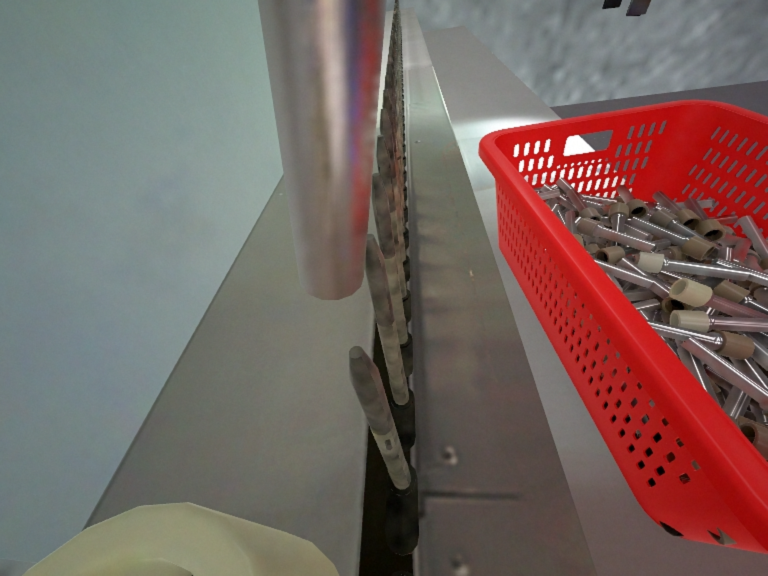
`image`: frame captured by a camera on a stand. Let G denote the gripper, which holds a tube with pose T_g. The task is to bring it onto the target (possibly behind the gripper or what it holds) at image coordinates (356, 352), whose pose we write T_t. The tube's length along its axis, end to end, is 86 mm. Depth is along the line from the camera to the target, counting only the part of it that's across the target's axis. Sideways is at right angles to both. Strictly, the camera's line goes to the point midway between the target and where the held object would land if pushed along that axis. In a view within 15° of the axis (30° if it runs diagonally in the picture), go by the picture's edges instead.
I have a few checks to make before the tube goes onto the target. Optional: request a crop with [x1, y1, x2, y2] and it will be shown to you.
[150, 120, 450, 420]
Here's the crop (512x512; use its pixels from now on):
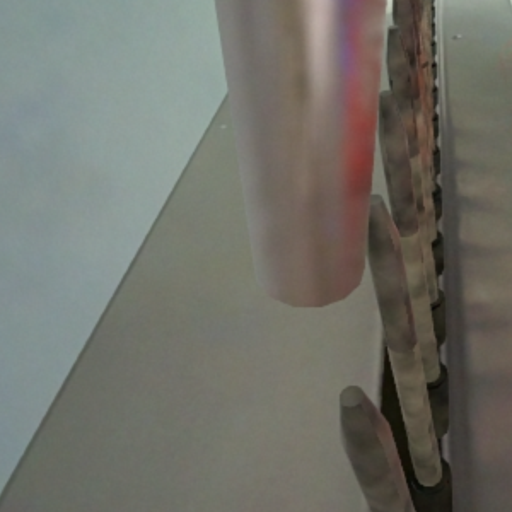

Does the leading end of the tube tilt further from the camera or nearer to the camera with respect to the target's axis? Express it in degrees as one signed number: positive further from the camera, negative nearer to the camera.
7

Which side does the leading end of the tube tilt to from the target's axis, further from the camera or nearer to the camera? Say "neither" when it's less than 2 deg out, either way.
further

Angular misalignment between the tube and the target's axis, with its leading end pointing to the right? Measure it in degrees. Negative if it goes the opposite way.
-12

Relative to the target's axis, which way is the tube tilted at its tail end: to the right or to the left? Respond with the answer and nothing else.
right

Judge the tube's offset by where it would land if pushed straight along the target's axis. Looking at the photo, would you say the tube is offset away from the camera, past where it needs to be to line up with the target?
No
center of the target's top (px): [351, 396]
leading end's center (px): [310, 265]
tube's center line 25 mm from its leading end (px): [302, 35]
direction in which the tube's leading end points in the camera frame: [-0.11, 0.66, 0.74]

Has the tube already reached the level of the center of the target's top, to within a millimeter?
no
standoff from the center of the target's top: 31.3 mm
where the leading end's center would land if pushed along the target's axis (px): [360, 410]
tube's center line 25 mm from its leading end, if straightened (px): [228, 31]
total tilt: 14 deg
